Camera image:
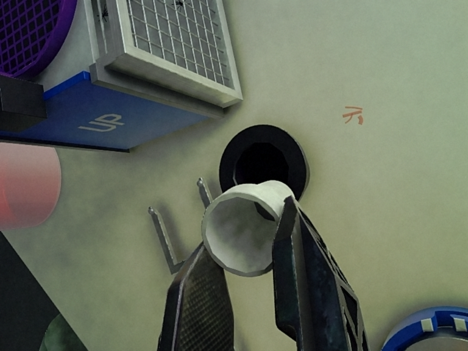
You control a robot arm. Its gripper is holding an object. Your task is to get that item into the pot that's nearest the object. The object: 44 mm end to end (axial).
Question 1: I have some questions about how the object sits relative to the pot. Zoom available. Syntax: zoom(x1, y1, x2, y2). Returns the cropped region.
zoom(170, 80, 380, 290)
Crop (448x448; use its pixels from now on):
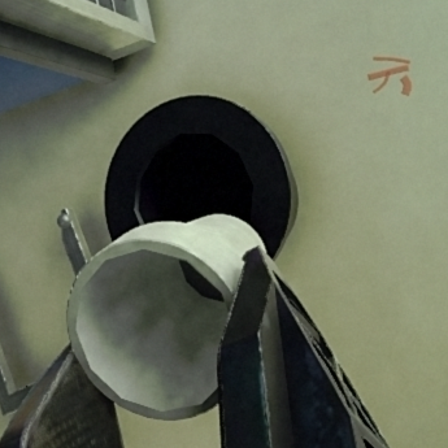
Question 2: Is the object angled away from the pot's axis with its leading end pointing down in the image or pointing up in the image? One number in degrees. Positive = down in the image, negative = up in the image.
-14
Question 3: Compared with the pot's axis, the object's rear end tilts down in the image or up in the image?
down
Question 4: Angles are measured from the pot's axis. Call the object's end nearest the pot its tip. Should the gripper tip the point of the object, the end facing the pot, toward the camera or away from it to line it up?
Toward the camera
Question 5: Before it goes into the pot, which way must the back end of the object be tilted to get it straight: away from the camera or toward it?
The back end must be tilted 8° away from the camera.
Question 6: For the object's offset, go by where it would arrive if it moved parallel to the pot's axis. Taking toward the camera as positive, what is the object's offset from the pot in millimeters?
14 mm
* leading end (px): (222, 258)
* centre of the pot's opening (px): (191, 198)
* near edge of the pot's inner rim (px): (250, 196)
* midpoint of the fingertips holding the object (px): (170, 309)
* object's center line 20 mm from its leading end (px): (195, 287)
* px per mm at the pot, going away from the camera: 3.7
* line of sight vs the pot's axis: 26 degrees
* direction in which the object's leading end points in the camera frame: [0.36, -0.22, 0.90]
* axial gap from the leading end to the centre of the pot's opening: 13 mm
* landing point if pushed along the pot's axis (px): (245, 256)
